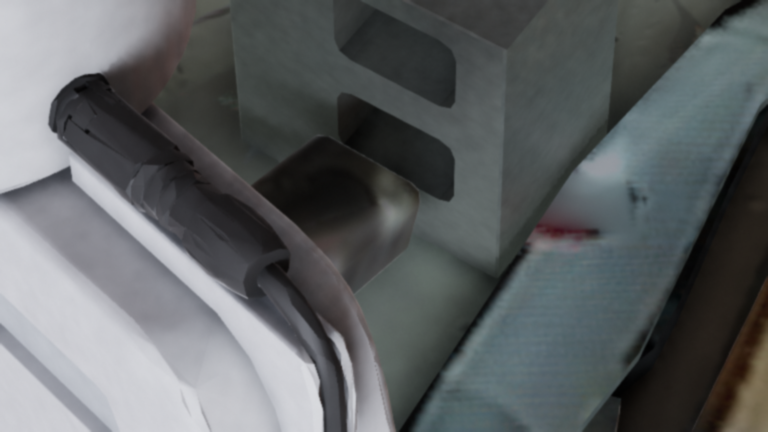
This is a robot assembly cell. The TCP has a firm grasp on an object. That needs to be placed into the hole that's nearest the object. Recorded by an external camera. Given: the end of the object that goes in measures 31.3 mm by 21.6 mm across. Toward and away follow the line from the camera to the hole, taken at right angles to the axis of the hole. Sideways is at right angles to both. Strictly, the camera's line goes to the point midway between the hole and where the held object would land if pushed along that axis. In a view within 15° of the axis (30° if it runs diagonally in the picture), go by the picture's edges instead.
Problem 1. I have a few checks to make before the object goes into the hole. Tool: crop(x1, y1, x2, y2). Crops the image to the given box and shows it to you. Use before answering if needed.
crop(260, 70, 500, 310)
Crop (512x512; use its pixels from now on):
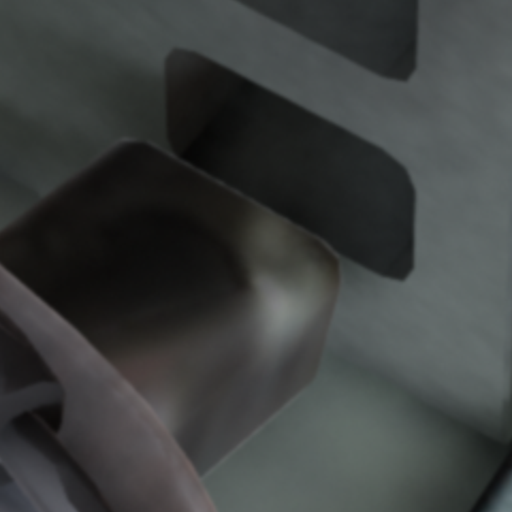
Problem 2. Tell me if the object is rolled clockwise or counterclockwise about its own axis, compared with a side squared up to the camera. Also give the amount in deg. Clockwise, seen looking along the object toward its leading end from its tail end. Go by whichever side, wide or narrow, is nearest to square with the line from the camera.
counterclockwise, 26°
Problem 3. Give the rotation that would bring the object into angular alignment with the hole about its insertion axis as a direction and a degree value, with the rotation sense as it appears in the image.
anticlockwise 3 deg
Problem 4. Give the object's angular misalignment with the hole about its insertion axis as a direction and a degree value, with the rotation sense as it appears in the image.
clockwise 3 deg
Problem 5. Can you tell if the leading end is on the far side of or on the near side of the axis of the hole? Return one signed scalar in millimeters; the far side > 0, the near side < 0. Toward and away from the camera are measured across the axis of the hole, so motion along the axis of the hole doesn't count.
2
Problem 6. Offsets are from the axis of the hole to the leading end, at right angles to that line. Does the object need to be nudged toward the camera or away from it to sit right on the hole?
Toward it
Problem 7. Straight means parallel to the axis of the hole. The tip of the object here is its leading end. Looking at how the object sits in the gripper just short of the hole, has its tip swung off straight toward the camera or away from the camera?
Its tip has swung 16° away from the camera.
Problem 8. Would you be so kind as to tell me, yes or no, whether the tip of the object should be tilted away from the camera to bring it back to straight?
No
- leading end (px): (222, 255)
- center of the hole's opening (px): (289, 164)
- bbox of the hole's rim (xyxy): [162, 33, 415, 293]
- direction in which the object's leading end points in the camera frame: [0.53, -0.48, 0.70]
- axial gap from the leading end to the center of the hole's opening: 13 mm
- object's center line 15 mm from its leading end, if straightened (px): (143, 349)
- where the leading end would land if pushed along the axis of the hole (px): (289, 176)
